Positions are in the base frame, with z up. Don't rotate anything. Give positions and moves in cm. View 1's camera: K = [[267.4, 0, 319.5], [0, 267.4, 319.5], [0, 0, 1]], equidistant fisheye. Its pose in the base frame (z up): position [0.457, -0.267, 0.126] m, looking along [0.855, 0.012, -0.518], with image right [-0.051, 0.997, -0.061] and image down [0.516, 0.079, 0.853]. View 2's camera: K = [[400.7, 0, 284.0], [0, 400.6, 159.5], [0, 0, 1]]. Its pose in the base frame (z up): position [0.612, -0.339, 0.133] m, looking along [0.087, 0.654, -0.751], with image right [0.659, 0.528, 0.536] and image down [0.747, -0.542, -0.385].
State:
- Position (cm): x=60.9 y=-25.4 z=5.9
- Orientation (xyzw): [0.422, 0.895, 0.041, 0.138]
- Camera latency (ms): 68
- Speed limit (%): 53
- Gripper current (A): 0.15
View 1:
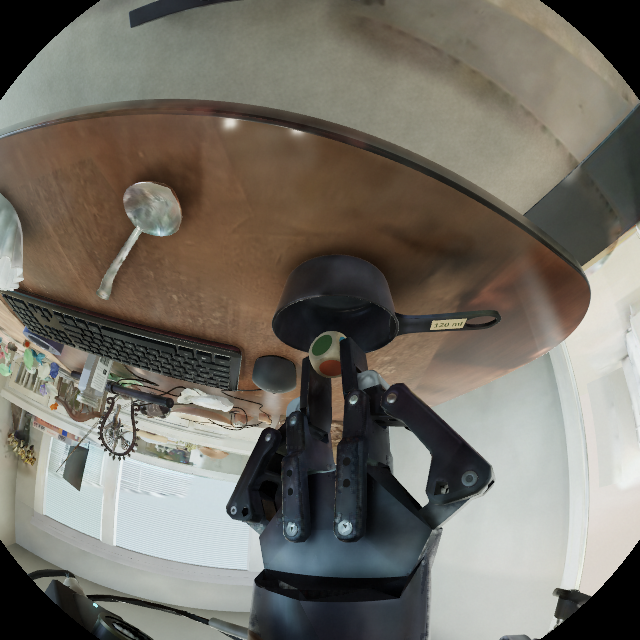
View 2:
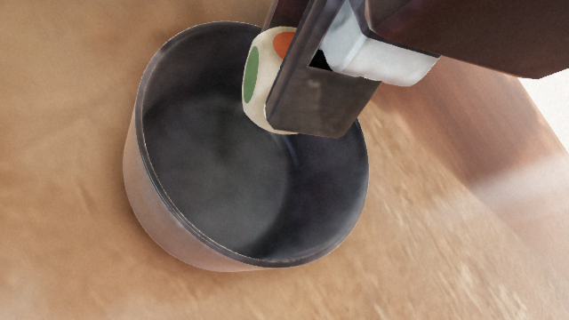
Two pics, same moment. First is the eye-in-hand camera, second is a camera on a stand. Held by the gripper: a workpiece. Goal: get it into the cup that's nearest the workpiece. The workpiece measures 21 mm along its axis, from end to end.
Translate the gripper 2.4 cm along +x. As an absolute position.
x=63.3 y=-25.4 z=5.9
